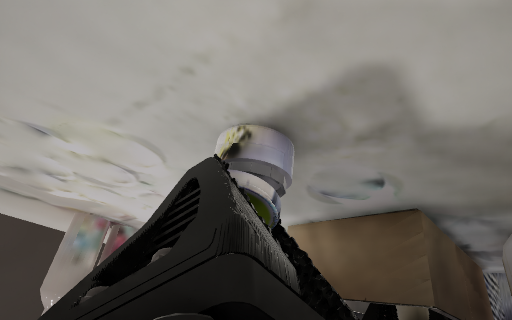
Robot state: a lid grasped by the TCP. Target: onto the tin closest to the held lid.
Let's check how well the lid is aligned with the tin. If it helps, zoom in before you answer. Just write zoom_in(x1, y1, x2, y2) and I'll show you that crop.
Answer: zoom_in(160, 90, 350, 280)
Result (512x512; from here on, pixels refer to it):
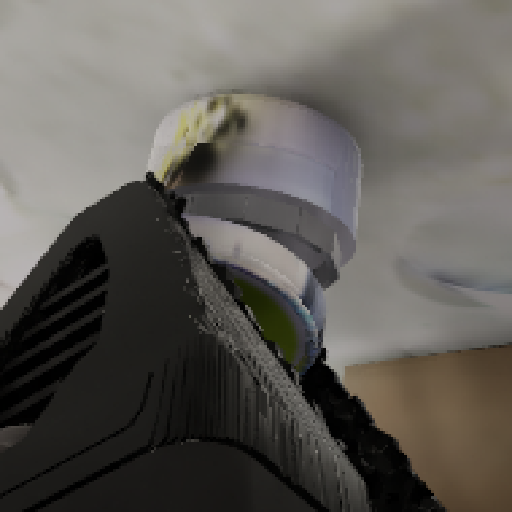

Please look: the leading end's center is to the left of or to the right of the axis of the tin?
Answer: left

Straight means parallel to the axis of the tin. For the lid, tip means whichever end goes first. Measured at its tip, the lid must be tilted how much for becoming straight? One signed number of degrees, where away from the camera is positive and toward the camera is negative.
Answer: -17°

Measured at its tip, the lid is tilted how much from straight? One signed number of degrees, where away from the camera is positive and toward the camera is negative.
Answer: +17°

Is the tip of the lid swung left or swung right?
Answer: It's swung right.

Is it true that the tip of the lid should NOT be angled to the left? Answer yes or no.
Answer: no

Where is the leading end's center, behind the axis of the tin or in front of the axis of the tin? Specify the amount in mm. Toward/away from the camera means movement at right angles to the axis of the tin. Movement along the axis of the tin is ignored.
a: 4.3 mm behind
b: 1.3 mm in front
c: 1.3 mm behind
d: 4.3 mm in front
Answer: d

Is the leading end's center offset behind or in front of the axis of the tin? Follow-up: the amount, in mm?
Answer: 4.3 mm in front
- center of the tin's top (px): (240, 264)
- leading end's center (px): (202, 298)
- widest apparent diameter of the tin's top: 196 px
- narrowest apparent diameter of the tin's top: 78 px
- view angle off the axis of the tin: 67°
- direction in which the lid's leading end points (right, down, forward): [0.15, -0.67, 0.72]
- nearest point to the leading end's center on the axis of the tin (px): (233, 312)
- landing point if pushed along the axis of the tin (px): (211, 249)
